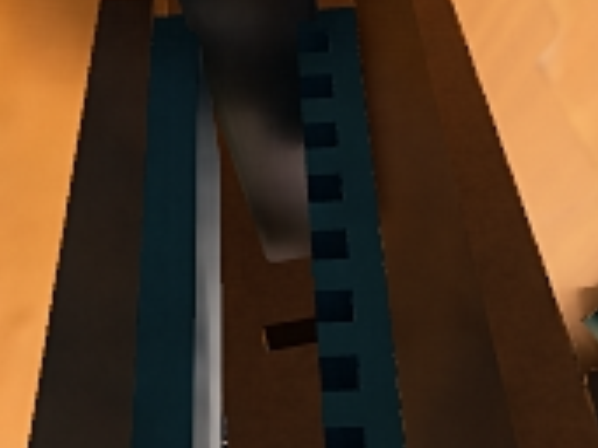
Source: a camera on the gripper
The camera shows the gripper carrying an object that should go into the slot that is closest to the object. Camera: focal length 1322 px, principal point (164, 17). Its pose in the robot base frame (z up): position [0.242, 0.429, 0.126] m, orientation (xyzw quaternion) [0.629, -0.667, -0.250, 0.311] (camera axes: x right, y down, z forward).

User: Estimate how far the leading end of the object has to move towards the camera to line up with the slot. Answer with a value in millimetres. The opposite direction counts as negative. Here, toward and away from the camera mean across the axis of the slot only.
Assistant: -2.6

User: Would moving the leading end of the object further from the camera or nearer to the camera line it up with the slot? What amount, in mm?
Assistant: 2.6 mm further

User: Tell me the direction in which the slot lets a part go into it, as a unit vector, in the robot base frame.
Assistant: [-0.99, -0.16, 0.00]

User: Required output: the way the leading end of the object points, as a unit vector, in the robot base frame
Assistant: [-0.99, -0.15, -0.08]

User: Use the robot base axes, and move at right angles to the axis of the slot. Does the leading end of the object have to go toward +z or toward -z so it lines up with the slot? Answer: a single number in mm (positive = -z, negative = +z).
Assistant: 2.6

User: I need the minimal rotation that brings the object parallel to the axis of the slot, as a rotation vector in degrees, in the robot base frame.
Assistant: [-1, 4, 1]

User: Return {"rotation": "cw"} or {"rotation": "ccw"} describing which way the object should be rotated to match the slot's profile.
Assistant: {"rotation": "ccw"}

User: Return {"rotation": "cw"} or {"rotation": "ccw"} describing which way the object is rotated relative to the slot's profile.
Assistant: {"rotation": "cw"}

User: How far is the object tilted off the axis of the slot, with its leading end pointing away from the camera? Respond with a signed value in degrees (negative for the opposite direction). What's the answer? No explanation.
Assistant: 4

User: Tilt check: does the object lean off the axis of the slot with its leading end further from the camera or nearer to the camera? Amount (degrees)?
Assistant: 4 degrees further

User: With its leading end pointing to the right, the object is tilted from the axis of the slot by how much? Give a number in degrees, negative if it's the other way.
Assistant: -1

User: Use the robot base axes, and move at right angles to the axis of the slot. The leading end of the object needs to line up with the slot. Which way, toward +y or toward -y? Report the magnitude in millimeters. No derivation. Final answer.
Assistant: 0.0 mm

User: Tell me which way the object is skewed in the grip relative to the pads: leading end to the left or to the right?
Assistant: right
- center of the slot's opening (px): (311, 330)
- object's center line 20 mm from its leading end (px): (275, 124)
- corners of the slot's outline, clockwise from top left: (261, 326), (356, 309), (362, 334), (266, 351)
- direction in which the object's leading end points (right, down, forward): [0.16, 0.61, 0.78]
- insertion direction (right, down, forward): [0.17, 0.66, 0.73]
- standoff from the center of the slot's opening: 18.3 mm
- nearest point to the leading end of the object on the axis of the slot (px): (291, 226)
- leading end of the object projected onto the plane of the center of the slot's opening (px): (316, 354)
